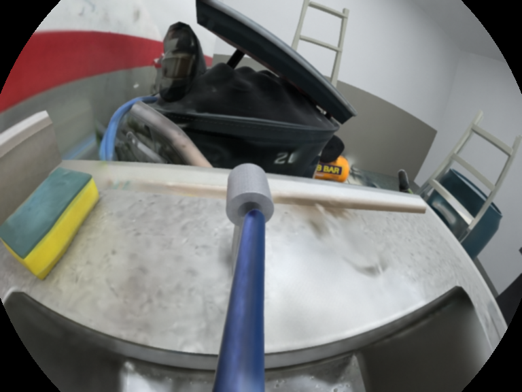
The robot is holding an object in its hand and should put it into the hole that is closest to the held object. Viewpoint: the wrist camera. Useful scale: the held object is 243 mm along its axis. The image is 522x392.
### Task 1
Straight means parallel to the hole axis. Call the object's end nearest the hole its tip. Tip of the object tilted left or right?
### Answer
Right
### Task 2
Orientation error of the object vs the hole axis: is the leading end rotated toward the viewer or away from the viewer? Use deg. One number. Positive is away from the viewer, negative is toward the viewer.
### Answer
3.4
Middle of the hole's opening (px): (250, 211)
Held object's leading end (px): (255, 213)
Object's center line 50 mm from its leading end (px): (246, 315)
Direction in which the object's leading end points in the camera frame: [0.04, -0.56, 0.83]
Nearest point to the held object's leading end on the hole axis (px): (250, 213)
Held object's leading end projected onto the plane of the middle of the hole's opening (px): (255, 211)
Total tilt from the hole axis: 8.6°
